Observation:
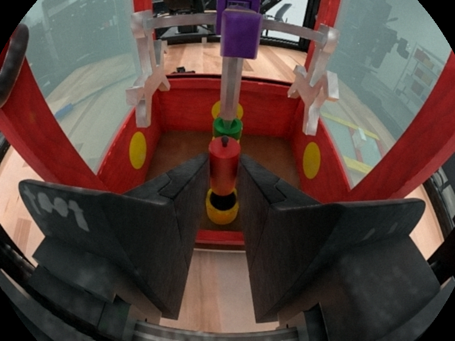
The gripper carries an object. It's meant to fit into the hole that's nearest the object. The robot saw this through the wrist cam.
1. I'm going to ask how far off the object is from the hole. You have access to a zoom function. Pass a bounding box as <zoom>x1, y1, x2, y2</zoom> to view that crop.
<zoom>160, 110, 280, 230</zoom>
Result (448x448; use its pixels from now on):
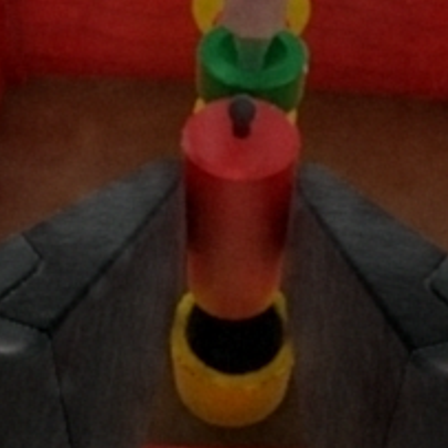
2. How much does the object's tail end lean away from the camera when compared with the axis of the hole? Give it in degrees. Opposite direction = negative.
3
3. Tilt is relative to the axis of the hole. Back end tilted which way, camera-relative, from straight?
Away from the camera.
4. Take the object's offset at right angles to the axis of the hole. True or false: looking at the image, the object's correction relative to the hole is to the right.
True
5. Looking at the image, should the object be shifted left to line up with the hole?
No
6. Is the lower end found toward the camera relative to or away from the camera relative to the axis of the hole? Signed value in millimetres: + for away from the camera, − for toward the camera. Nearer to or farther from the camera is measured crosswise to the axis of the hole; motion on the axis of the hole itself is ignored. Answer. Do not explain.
6.6
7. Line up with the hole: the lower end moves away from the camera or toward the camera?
Toward
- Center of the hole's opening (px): [235, 329]
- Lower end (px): [233, 282]
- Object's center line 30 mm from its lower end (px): [240, 144]
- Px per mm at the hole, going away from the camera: 5.7
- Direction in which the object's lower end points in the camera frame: [-0.05, 0.62, 0.78]
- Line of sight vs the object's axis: 34°
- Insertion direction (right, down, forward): [-0.06, 0.58, 0.81]
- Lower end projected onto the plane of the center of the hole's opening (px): [232, 292]
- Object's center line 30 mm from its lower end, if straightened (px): [242, 154]
